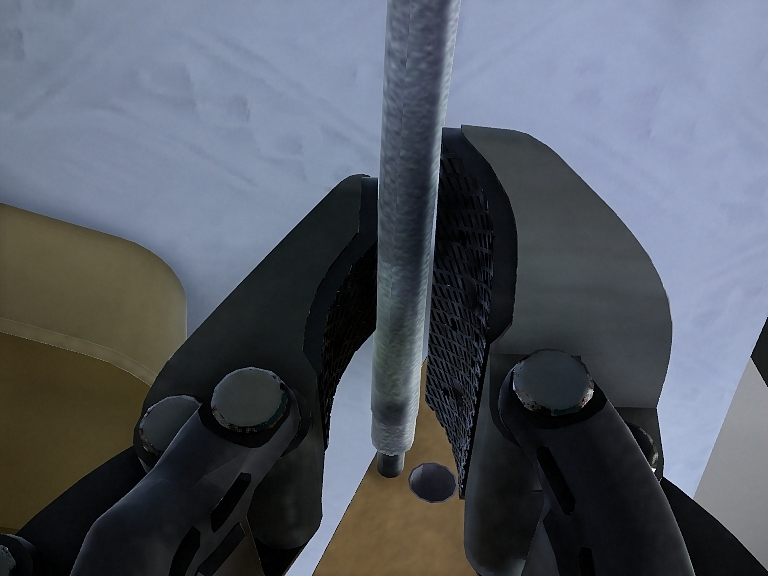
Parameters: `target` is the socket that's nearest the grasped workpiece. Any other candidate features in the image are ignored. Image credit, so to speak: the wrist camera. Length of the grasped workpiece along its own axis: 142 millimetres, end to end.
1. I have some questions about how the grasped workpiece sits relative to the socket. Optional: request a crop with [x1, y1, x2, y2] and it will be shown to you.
[280, 330, 500, 550]
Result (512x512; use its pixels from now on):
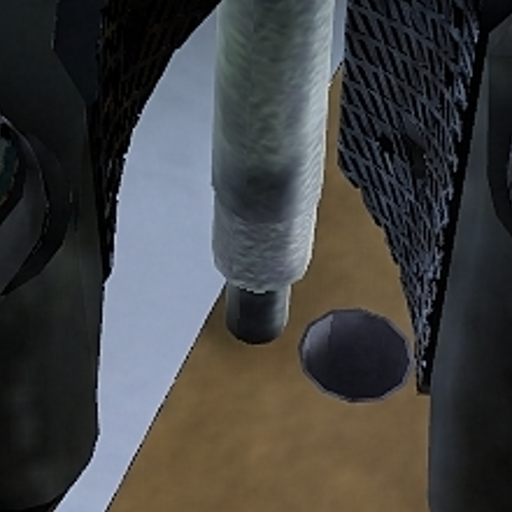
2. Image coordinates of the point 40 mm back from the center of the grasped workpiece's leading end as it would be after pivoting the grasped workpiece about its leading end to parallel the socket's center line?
(289, 8)
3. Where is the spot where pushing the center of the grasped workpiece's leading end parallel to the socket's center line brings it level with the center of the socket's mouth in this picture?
(254, 331)
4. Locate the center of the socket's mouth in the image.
(355, 354)
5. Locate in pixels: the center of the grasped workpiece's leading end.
(255, 318)
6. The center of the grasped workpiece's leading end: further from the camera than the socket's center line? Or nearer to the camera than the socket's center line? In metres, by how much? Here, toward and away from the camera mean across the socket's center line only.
Further, 0.001 m
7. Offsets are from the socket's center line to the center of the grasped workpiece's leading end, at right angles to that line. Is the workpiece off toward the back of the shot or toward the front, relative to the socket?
Toward the back
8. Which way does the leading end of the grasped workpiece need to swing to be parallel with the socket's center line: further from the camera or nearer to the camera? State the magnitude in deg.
Nearer, 3.5°
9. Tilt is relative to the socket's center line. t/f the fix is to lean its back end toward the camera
false
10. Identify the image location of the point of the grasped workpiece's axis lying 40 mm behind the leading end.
(279, 28)
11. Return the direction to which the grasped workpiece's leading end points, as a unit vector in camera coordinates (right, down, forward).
[-0.04, 0.74, 0.67]
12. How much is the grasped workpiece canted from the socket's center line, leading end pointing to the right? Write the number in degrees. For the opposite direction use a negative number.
0.8
